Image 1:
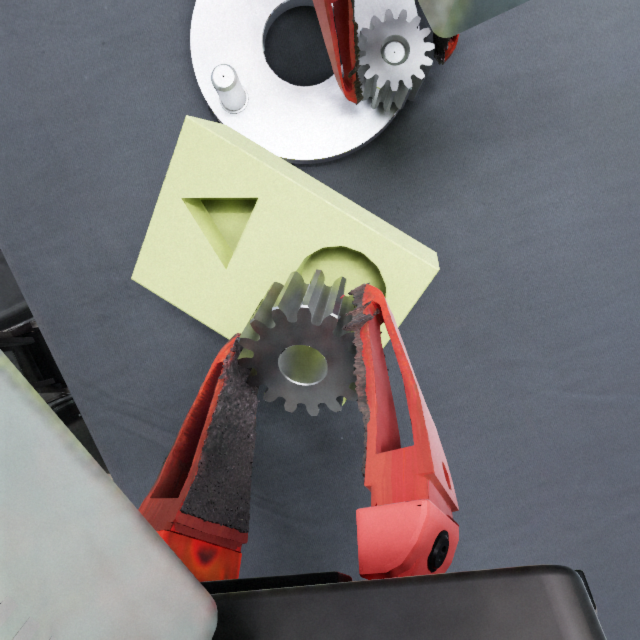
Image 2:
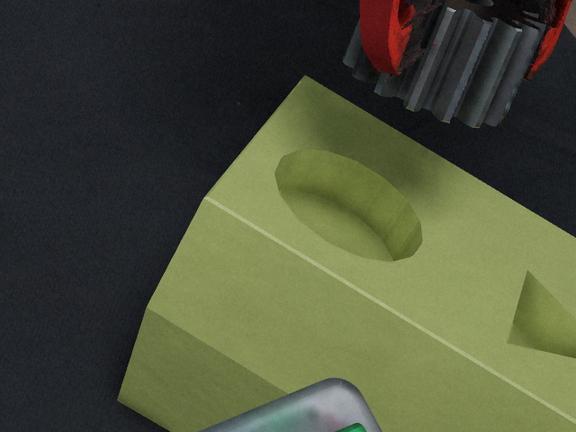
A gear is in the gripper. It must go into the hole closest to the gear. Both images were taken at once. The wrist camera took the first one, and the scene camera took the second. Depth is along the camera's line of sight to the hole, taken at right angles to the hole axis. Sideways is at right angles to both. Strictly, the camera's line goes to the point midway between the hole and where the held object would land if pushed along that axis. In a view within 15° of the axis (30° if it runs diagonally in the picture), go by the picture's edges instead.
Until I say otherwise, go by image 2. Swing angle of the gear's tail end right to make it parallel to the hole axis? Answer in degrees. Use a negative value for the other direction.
+8.9

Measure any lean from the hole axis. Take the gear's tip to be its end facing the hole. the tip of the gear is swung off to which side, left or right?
right

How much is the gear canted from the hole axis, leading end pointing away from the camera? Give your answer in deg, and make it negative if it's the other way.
-7.7

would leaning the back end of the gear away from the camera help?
no
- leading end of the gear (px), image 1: (316, 322)
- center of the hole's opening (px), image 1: (337, 294)
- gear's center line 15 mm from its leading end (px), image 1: (308, 346)
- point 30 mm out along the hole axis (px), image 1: (322, 316)
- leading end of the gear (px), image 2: (423, 87)
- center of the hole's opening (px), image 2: (349, 203)
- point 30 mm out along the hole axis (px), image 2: (404, 114)
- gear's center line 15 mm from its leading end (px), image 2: (446, 31)
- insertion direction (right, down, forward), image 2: [-0.42, 0.73, 0.54]
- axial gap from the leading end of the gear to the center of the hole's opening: 39 mm
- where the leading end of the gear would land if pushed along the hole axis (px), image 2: (351, 204)
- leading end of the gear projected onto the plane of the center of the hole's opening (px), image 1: (337, 292)

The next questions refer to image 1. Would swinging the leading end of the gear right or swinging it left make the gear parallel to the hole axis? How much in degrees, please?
3.9 degrees right

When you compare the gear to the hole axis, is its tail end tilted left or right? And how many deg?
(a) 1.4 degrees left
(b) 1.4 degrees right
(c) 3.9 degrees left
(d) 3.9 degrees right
d
